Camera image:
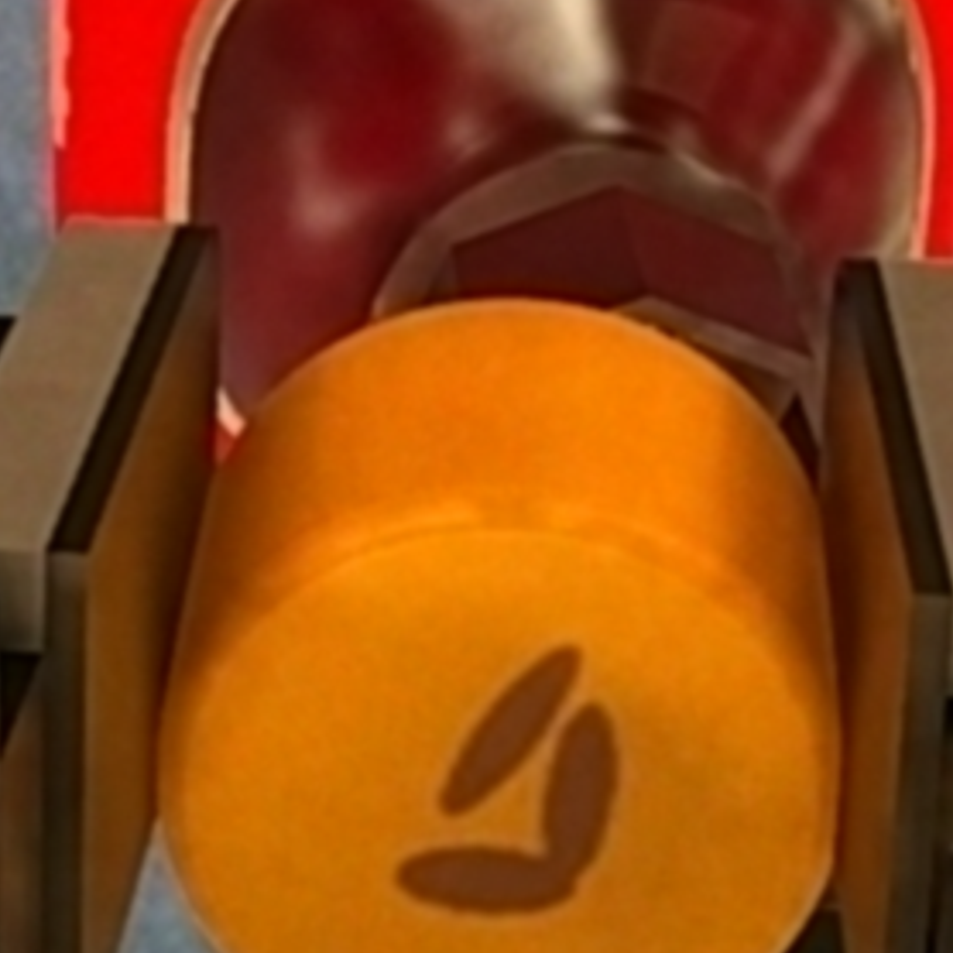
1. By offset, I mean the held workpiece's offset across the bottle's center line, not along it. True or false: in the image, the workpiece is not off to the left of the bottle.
False
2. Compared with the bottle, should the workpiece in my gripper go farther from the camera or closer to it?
It should go farther from the camera.
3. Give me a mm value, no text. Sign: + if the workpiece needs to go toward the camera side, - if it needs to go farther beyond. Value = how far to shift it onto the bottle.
-6
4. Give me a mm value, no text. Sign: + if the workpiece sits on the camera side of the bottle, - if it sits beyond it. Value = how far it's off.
6
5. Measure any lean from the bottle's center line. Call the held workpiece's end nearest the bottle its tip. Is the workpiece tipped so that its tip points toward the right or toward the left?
Its tip points toward the right.
